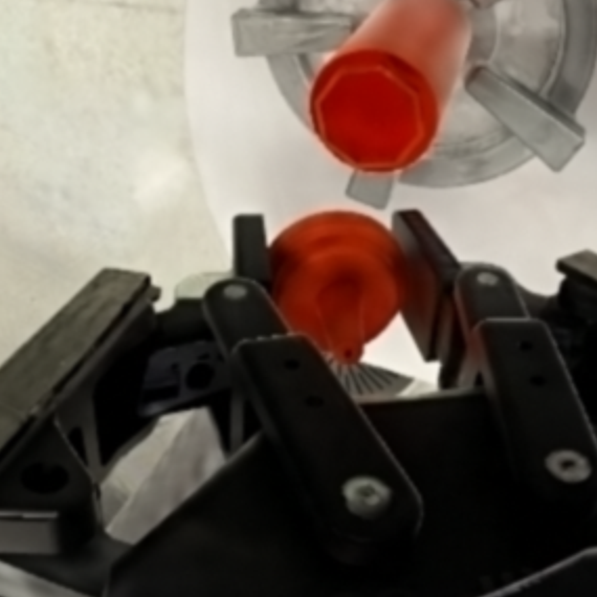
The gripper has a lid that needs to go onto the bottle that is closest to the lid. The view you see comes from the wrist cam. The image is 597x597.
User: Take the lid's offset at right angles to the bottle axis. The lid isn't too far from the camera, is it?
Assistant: Yes, it is.
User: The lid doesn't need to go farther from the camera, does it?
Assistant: No, it doesn't.
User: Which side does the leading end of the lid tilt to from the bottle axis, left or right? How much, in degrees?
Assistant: 19.7 degrees left
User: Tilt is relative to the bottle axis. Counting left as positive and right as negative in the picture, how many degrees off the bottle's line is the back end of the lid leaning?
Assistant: -19.7°
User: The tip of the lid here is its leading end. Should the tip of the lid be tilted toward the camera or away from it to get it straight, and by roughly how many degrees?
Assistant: Toward the camera, 17.5°
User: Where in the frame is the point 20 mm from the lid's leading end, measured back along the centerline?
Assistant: (345, 321)
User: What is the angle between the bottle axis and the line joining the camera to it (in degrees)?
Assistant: 26.0
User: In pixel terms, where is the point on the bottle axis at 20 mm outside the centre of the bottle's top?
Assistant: (348, 152)
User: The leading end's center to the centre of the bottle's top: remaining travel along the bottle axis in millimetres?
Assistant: 30 mm
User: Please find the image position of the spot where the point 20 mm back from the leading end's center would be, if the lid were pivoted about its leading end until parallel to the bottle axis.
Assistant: (304, 328)
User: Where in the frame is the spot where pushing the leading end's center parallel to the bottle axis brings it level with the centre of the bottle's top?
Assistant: (363, 214)
